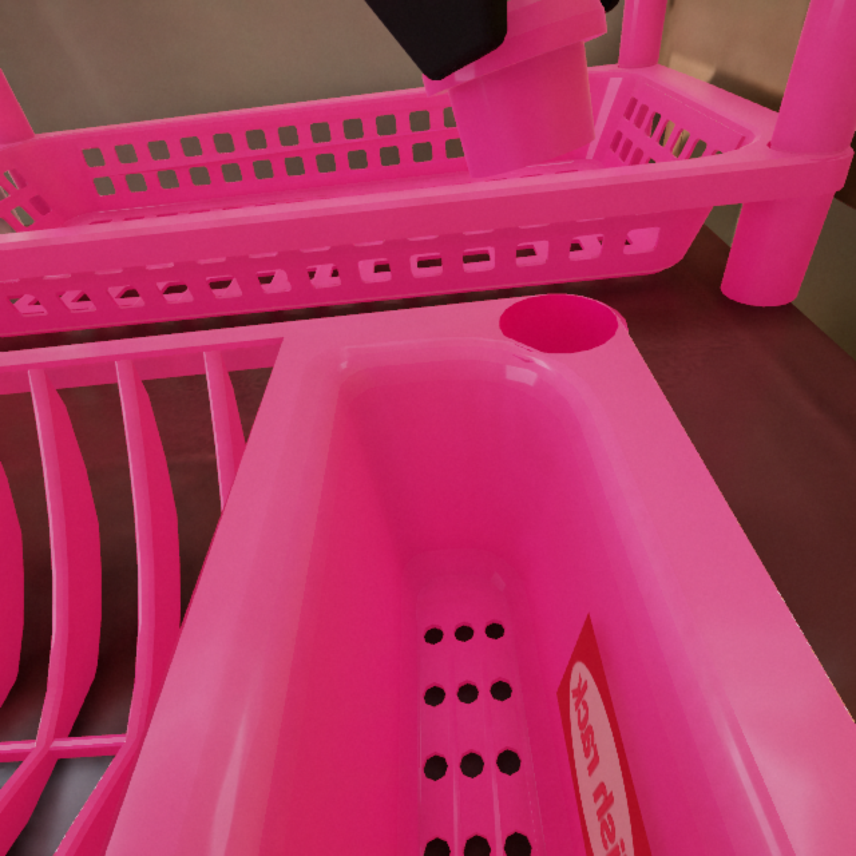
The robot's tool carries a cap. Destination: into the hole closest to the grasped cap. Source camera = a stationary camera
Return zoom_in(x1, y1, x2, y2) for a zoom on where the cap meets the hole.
zoom_in(230, 0, 710, 480)
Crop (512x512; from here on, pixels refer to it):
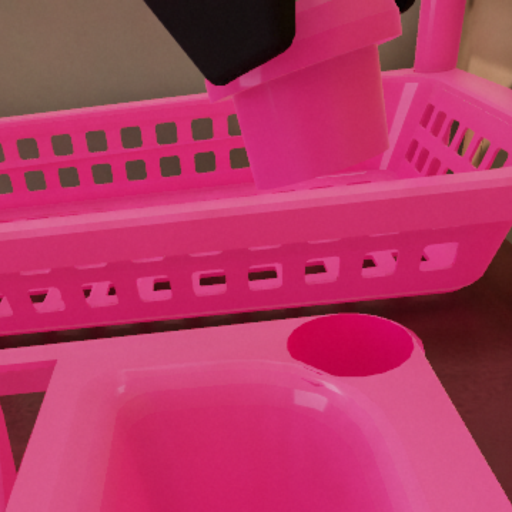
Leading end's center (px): [320, 167]
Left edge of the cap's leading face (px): [256, 187]
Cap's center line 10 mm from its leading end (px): [307, 100]
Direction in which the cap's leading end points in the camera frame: [0.29, 0.83, 0.47]
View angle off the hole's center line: 60°
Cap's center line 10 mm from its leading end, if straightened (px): [322, 98]
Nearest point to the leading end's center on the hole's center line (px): [358, 172]
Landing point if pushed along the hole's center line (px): [317, 333]
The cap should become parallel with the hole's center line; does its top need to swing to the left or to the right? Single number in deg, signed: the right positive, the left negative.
13
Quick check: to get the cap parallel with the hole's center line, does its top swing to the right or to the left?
Right
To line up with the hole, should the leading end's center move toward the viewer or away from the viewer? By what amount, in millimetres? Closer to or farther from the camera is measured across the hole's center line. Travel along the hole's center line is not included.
3.9 mm toward
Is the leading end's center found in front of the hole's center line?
No
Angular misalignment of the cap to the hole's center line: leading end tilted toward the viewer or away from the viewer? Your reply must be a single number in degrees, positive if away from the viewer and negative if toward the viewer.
-9
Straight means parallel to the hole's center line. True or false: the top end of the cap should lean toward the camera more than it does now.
True
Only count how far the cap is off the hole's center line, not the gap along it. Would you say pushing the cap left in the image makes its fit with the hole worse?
Yes
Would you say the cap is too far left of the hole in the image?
Yes
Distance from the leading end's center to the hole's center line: 7.1 mm
